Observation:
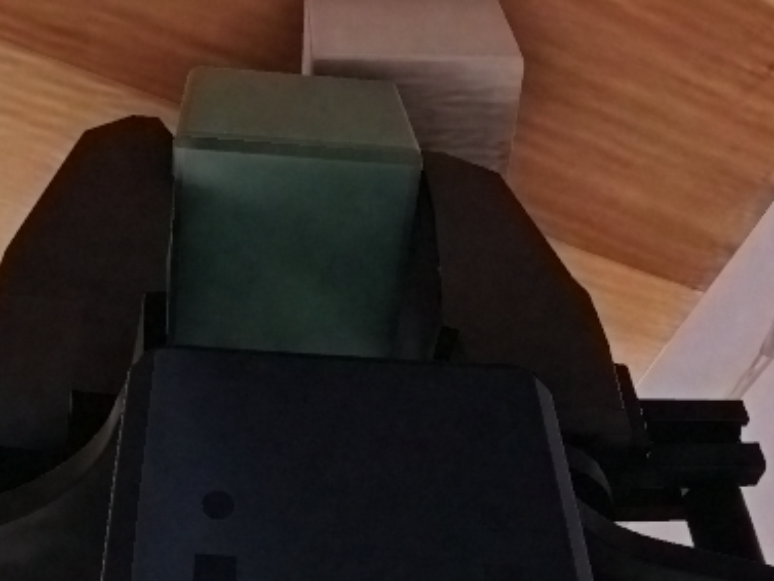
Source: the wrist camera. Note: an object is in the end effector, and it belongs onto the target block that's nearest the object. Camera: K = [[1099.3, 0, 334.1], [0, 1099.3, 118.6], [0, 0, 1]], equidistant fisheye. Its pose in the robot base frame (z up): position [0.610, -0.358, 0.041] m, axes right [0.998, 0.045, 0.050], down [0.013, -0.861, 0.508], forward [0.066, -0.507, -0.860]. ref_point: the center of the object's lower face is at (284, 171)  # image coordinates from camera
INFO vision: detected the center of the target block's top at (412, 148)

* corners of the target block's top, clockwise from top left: (310, 56), (527, 60), (501, 230), (304, 230)
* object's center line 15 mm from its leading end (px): (286, 214)
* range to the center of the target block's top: 16.0 cm
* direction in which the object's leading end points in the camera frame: [-0.07, -0.33, 0.94]
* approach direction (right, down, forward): [-0.05, -0.51, 0.86]
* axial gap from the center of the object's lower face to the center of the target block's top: 3.1 mm
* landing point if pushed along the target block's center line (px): (284, 159)
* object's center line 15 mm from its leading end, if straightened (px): (285, 233)
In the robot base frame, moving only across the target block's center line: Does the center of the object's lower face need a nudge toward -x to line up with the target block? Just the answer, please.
no
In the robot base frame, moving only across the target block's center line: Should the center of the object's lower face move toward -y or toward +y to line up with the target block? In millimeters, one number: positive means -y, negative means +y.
-2.1
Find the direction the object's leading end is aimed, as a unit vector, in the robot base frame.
[-0.01, -0.20, -0.98]
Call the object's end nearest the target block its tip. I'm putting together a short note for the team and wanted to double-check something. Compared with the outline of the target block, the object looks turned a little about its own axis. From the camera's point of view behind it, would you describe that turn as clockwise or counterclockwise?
Clockwise
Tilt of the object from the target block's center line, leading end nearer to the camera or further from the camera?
further
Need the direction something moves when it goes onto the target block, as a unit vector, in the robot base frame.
[0.00, 0.00, -1.00]
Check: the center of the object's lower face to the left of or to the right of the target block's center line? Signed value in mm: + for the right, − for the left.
-18.6
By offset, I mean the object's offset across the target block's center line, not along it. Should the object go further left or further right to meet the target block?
right
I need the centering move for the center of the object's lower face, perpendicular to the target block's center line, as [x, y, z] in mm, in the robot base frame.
[18.5, 2.1, 0.0]
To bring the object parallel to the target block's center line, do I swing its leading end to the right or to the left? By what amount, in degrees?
2° right
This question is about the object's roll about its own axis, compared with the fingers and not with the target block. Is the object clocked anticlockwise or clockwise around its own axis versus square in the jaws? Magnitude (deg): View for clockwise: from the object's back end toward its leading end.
1° anticlockwise
